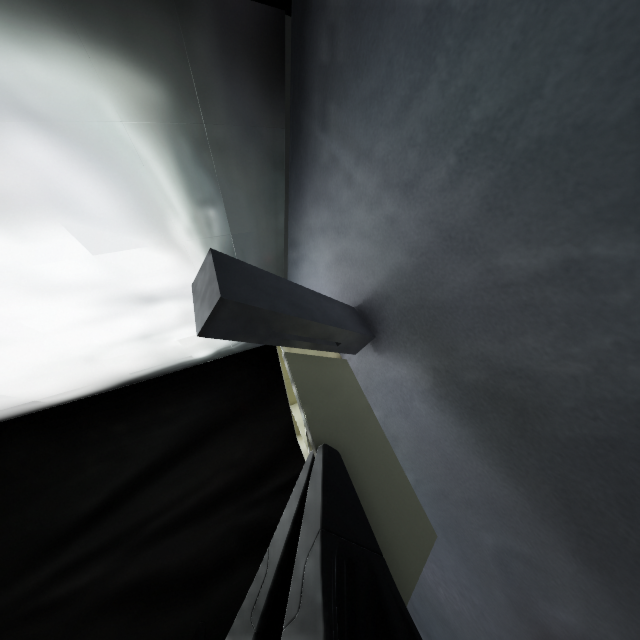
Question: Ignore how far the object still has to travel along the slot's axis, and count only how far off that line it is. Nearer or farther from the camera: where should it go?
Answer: nearer
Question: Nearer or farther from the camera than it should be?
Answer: farther
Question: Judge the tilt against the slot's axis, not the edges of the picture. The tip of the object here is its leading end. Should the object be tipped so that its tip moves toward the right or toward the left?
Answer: Its tip should move toward the left.
